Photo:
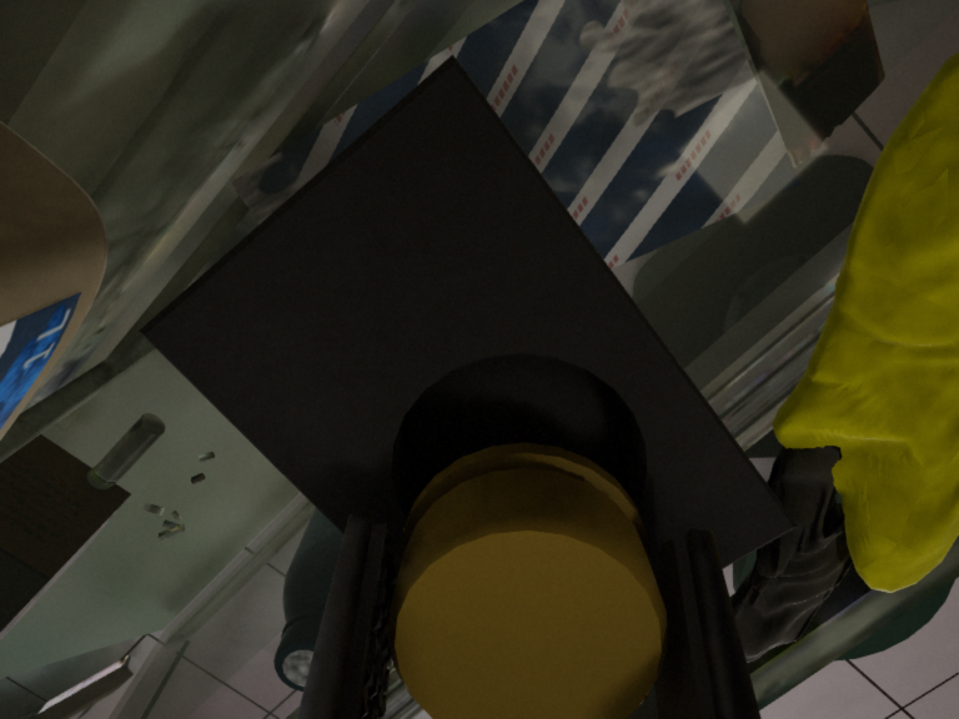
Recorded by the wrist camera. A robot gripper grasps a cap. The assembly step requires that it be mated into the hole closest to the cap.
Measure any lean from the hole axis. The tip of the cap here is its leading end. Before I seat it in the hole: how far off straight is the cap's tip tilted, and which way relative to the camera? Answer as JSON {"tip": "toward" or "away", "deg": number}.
{"tip": "away", "deg": 5}
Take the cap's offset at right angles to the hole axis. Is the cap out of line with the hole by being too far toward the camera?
No
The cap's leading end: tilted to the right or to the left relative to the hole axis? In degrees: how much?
right, 1 degree
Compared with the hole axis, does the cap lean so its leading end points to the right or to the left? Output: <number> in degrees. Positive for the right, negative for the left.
1
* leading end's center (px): (523, 555)
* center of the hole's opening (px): (518, 473)
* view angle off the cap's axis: 33 degrees
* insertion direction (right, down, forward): [0.02, -0.35, 0.93]
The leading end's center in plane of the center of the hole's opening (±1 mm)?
no
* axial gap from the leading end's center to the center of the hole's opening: 5.3 mm
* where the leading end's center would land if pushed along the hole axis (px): (522, 538)
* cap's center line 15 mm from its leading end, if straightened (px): (526, 613)
